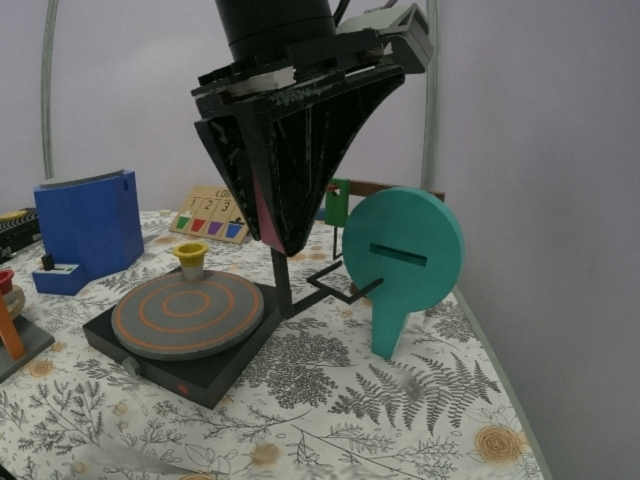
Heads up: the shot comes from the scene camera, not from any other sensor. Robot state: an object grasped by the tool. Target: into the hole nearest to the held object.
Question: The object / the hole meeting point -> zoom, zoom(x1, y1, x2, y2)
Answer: zoom(270, 120, 520, 370)
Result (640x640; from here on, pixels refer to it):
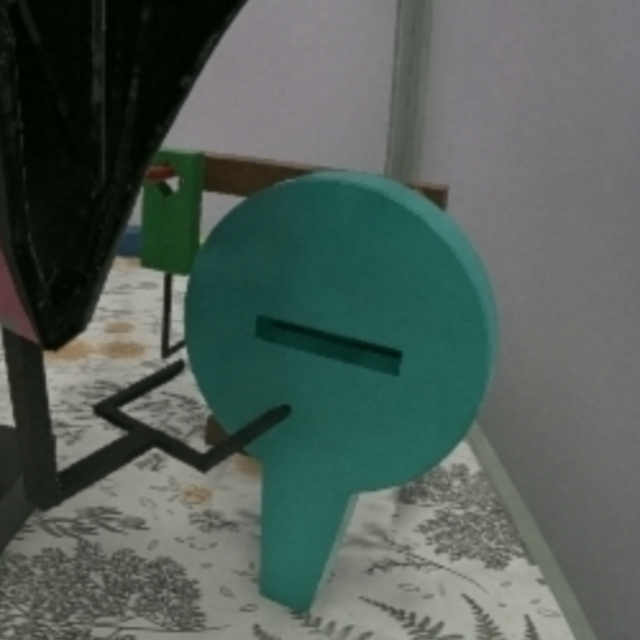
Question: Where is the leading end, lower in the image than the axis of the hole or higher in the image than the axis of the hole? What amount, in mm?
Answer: 11.1 mm lower
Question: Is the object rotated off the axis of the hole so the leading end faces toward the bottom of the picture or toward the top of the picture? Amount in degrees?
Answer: 7° up
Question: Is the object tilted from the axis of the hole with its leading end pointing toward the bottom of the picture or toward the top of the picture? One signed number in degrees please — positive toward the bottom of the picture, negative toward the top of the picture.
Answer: -7
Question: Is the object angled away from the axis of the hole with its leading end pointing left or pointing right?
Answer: right
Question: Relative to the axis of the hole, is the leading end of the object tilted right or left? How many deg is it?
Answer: 13° right
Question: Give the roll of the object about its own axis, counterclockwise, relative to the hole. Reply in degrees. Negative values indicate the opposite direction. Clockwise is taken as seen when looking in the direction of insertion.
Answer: 1
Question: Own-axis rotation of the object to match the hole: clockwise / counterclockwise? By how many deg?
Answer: 1° clockwise
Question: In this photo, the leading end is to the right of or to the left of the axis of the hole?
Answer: left
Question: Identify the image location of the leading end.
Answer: [233, 385]
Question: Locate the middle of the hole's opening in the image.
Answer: [326, 344]
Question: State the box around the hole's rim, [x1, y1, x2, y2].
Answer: [254, 314, 402, 376]
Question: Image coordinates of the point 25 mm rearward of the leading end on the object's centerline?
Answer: [178, 418]
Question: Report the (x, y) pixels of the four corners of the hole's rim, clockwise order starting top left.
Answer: [256, 314], [402, 351], [398, 376], [254, 338]
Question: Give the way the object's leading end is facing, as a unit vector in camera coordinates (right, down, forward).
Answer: [0.73, -0.33, 0.61]
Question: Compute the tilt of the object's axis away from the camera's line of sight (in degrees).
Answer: 49
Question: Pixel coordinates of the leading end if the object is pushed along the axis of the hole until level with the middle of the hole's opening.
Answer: [262, 362]
